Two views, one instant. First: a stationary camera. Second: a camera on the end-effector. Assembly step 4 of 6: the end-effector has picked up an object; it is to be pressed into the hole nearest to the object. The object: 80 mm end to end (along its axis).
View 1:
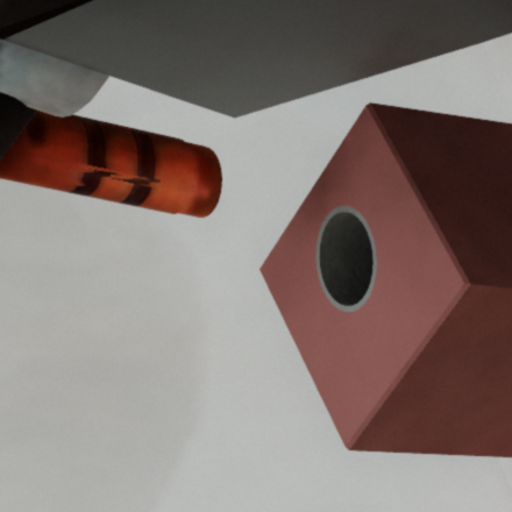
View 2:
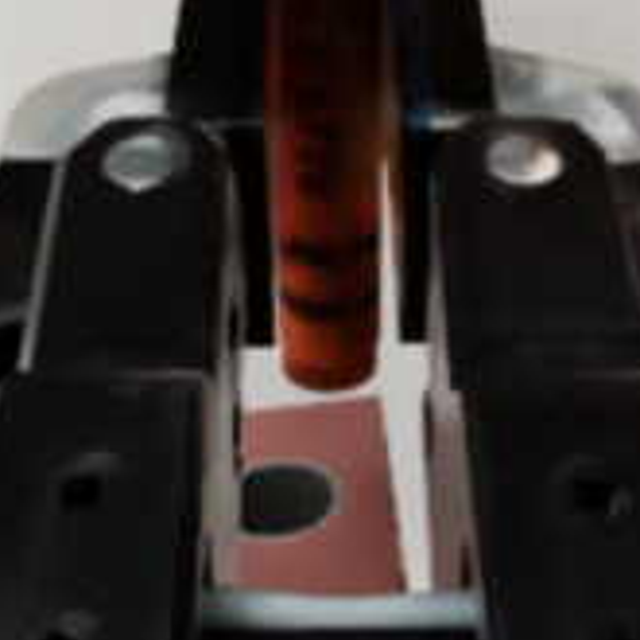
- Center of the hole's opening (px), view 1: (345, 258)
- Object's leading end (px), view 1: (207, 182)
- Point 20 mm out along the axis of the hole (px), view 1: (210, 245)
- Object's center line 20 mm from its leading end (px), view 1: (57, 150)
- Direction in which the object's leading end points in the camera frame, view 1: [0.86, 0.15, 0.48]
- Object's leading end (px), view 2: (330, 370)
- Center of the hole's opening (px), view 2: (276, 499)
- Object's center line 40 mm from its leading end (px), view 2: (328, 19)
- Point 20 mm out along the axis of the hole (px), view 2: (250, 351)
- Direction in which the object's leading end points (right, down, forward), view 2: [0.02, 0.89, 0.45]
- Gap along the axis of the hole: 18.7 mm
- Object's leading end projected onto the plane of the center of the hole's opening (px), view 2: (351, 510)
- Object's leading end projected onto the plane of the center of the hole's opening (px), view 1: (333, 197)
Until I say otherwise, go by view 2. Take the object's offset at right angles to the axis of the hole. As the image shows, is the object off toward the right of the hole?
Yes
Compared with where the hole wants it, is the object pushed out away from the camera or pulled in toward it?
Pulled in
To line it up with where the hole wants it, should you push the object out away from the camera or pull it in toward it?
Push out
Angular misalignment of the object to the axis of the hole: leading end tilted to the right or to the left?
Left
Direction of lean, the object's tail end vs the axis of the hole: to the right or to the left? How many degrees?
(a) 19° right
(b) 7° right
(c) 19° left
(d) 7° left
b
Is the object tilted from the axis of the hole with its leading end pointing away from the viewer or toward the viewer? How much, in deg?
Away, 1°
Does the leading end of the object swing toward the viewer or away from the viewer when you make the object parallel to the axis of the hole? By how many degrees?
Toward, 1°
